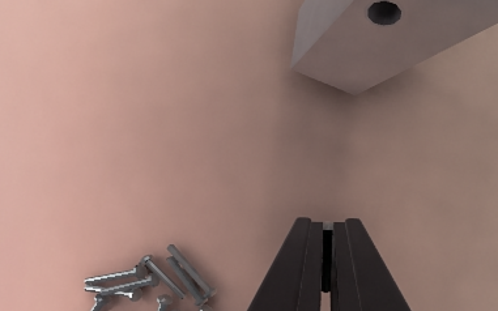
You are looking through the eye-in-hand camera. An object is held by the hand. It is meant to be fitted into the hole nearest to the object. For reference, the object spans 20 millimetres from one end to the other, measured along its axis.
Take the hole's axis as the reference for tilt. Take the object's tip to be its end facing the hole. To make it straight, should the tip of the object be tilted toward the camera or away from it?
The tip should be tilted 11° away from the camera.

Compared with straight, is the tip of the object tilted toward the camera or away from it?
The tip is tilted 11° toward the camera.

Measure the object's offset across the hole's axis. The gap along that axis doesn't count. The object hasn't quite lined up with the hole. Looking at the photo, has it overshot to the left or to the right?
It has overshot to the left.

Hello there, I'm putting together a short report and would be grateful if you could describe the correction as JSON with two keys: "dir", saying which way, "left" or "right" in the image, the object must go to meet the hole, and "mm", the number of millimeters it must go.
{"dir": "right", "mm": 3}

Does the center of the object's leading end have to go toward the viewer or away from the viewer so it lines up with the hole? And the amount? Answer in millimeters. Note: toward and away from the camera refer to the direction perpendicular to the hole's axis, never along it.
5 mm toward

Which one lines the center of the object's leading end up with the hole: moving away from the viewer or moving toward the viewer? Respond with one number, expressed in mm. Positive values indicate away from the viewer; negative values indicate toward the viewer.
-5

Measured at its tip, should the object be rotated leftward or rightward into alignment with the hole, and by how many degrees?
Rightward, 9°

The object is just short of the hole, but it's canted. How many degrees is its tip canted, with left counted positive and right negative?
+9°

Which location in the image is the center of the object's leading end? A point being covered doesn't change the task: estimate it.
(328, 221)

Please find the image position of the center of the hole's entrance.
(384, 13)

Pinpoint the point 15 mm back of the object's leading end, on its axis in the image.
(326, 274)

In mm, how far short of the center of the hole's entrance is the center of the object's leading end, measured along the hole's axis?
43 mm

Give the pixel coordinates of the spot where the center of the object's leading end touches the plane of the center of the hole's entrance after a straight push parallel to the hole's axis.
(366, 28)
